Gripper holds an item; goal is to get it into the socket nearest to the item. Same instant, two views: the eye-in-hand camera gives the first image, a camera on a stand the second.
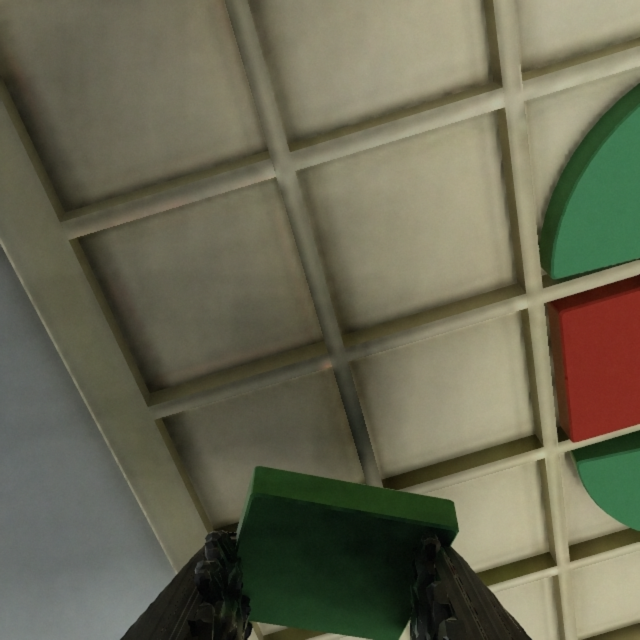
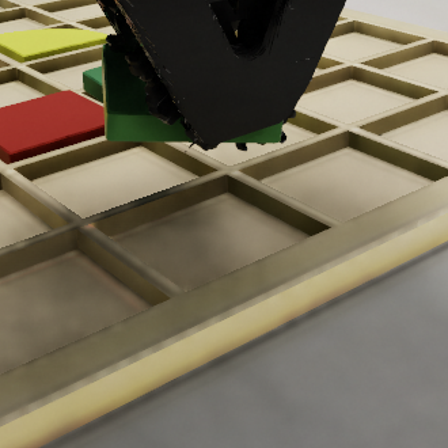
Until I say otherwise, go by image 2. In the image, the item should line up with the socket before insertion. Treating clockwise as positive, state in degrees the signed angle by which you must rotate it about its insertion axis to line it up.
-28°

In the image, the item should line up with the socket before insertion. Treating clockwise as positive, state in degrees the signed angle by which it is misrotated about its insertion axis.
+28°

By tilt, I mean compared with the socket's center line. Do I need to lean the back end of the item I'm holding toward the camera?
No.

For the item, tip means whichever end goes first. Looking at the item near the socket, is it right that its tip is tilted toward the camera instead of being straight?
No

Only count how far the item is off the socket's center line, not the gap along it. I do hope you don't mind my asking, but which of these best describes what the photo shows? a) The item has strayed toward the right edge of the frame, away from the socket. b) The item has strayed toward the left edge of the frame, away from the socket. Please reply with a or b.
b

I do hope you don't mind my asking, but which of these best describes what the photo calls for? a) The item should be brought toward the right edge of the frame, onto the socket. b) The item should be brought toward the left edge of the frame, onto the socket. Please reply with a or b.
a

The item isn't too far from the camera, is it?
Yes, it is.

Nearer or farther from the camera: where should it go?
nearer

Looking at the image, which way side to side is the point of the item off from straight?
Left
